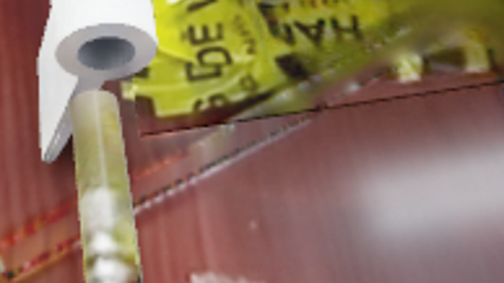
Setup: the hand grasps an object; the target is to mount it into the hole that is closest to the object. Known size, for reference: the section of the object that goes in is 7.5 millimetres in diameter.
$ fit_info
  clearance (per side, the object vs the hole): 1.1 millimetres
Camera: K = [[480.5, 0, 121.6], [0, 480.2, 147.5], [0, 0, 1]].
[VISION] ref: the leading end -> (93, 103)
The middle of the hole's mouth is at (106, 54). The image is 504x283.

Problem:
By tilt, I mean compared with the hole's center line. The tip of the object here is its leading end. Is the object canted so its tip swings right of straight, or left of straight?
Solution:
Left
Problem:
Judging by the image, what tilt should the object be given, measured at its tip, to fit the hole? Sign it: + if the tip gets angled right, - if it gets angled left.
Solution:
2°
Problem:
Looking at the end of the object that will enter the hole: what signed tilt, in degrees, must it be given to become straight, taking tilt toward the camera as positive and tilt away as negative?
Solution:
6°
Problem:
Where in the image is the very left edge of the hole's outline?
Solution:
(76, 56)
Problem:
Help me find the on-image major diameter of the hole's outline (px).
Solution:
59 px
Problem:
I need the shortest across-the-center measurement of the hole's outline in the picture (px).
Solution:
33 px
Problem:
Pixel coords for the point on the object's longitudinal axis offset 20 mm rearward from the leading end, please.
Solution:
(108, 224)
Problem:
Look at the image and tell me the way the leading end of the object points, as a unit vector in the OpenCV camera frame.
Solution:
[-0.13, -0.87, 0.47]
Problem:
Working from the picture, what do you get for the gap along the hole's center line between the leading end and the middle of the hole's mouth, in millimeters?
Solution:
9.1 mm
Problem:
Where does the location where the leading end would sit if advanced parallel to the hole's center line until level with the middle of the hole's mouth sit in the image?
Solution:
(89, 54)
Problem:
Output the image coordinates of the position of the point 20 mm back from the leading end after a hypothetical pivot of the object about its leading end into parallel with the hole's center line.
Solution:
(104, 229)
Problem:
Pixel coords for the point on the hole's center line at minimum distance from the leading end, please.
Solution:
(111, 103)
